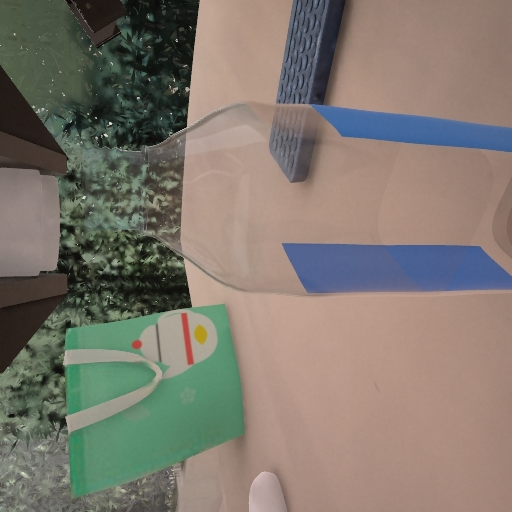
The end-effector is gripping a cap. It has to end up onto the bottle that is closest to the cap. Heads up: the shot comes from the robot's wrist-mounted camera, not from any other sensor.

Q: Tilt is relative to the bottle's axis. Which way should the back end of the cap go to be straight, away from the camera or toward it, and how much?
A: Away from the camera, 11 degrees.

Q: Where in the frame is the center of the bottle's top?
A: (90, 188)

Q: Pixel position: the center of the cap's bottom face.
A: (54, 223)

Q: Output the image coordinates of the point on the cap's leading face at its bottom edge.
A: (54, 270)

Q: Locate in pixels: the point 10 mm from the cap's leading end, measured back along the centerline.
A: (18, 222)

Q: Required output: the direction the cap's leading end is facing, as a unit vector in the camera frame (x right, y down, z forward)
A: [0.88, 0.00, 0.47]

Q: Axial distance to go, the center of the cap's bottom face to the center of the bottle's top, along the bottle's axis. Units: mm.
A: 11 mm

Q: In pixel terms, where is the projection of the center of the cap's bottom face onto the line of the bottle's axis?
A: (54, 187)

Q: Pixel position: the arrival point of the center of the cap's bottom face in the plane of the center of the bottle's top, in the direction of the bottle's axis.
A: (90, 224)
